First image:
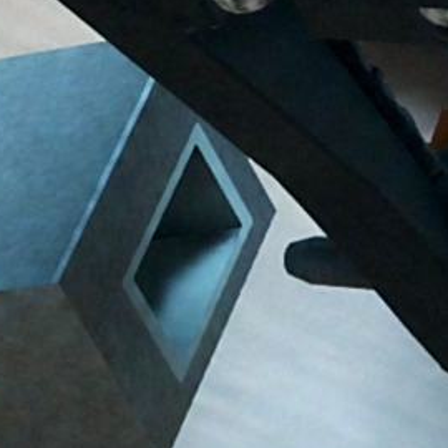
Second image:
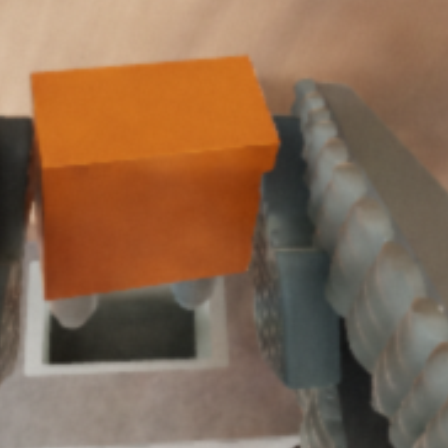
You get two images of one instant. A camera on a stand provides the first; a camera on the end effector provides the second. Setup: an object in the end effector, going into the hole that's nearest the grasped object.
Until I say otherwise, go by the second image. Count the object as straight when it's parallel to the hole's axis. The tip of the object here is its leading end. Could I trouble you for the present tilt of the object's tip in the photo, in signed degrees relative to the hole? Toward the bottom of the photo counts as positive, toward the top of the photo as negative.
+15°
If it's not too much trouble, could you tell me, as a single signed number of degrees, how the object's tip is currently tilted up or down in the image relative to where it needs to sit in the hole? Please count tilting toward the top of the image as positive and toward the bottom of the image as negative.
-15°
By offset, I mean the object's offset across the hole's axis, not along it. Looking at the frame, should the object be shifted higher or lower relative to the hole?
Higher
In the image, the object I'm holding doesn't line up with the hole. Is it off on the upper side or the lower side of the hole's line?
lower
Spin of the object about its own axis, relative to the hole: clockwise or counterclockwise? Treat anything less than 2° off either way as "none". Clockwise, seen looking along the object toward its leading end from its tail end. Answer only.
Counterclockwise
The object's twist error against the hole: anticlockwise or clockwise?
The twist error is anticlockwise.
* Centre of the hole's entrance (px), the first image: (189, 251)
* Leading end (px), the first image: (306, 208)
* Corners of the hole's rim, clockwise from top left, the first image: (196, 142), (242, 225), (182, 362), (132, 278)
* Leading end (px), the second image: (132, 306)
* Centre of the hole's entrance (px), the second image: (127, 313)
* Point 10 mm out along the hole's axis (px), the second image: (130, 292)
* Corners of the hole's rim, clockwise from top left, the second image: (45, 269), (207, 265), (212, 358), (41, 365)
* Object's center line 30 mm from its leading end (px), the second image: (149, 147)
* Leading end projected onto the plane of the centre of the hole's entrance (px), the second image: (127, 340)
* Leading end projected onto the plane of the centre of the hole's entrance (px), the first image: (175, 226)
